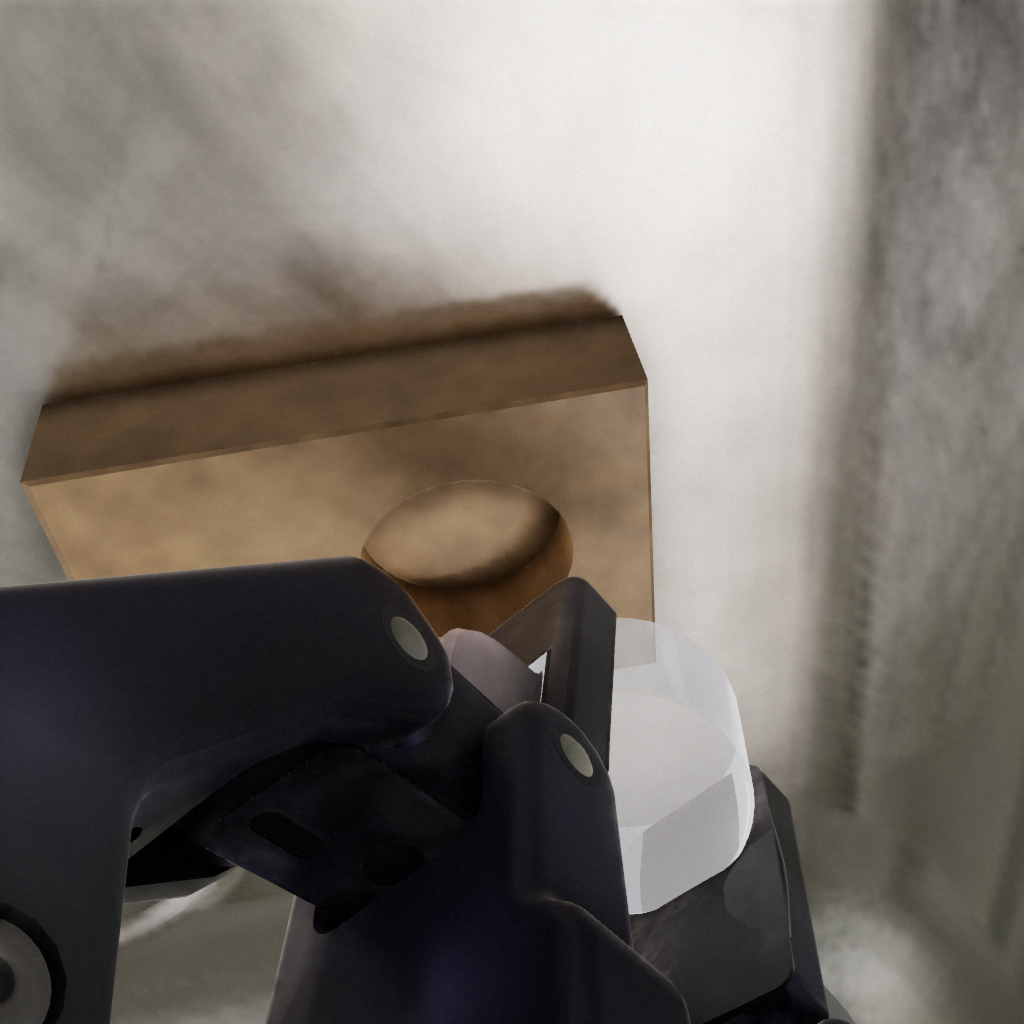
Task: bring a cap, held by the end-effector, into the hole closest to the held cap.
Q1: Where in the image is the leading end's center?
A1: (619, 725)
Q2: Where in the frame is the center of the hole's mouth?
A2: (467, 563)
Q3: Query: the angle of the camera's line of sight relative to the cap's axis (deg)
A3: 30.1°
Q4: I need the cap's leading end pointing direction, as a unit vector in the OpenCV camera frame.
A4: [0.09, -0.34, 0.94]
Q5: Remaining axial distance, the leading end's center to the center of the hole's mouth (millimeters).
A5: 32 mm
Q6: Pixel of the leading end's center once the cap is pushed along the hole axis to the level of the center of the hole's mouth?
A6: (573, 551)
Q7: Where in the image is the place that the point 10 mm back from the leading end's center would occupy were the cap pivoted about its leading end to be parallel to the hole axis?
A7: (636, 792)
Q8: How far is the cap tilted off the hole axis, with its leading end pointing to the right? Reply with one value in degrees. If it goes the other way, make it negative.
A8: +8.9
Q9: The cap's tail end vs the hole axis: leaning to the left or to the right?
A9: left
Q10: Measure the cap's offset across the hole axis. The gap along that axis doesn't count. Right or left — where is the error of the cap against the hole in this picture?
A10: Right
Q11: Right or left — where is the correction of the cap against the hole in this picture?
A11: Left
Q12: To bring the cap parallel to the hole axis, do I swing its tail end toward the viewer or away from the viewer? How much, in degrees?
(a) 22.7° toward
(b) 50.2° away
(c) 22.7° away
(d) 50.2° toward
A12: c
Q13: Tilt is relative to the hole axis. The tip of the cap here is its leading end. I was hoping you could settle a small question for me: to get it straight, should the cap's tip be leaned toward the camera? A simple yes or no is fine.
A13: Yes
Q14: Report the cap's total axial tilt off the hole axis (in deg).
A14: 24.3°
